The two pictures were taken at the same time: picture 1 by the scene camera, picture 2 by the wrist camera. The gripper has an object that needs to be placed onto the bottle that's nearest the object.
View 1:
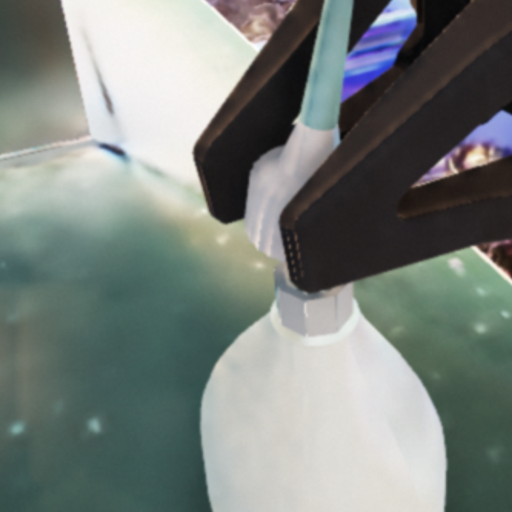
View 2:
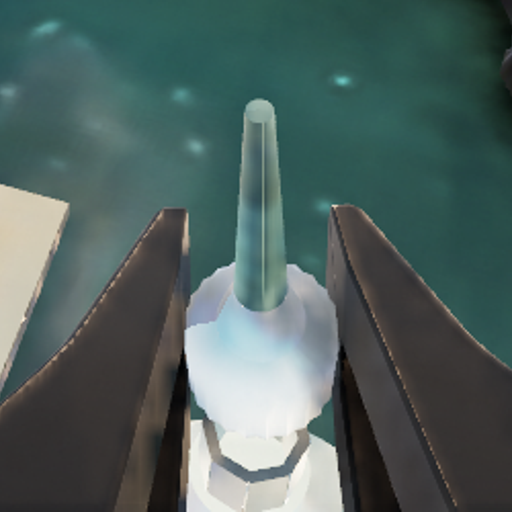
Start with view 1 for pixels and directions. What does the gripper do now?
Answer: Swing the object's back end 10° left, pivoting on its leading end. Move the object 1.7 mm right and 1.7 mm away from the camera. Then slide it straight on.
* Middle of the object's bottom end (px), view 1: (299, 231)
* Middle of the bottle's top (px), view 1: (313, 272)
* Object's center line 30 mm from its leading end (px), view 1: (332, 40)
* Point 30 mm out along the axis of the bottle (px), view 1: (306, 101)
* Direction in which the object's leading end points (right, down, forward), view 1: [-0.13, 0.85, 0.51]
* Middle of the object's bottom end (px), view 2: (261, 366)
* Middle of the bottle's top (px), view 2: (255, 431)
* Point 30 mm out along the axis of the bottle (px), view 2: (284, 271)
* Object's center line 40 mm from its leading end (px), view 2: (259, 160)
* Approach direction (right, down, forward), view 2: [-0.05, 0.73, 0.68]
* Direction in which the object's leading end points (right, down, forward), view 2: [0.05, 0.62, 0.78]
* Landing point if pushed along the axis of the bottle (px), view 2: (253, 411)
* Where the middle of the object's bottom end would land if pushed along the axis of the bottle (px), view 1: (302, 281)
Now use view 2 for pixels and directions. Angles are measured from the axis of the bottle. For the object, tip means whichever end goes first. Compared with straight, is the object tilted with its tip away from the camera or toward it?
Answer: It's tilted with its tip away from the camera.
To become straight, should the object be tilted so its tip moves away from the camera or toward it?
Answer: It should be tilted so its tip moves toward the camera.
